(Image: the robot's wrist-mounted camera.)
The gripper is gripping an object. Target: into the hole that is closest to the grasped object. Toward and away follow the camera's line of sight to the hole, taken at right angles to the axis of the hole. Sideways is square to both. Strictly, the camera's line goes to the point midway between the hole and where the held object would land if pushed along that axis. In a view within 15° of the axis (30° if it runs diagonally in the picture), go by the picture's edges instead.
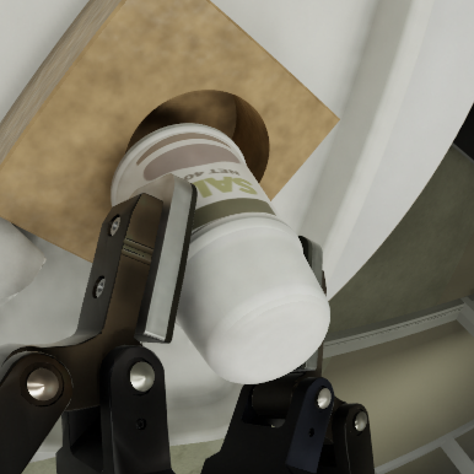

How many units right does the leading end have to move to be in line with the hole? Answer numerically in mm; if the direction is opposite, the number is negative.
9.7
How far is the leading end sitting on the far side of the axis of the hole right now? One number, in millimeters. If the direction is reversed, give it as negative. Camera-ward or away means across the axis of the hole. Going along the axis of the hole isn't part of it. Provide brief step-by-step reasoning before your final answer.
Leading end at (180, 188), hole at (199, 162)
Gap along the axis ≈ 1.5 mm
Pushed straight in, it lands at (178, 185)
Its miss has a component of 9.4 px farther from the camera
Scale that way ≈ 2.55 px/mm
Offset = 9.4 / 2.55 = 3.7 mm
Answer: 3.7
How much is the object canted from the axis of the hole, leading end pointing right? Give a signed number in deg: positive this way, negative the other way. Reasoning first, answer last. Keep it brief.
Leading end at (180, 188)
50 mm back along its center line: (239, 286)
If it were straight, that would be at (235, 290)
The difference has a component of 5.4 px right
At about 4.15 px/mm, that's 5.4 / 4.15 = 1.3 mm
Its rear end leans asin(1.3 / 50) = 1° that way, so its leading end points left
Answer: -1
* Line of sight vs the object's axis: 34°
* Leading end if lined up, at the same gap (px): (201, 164)
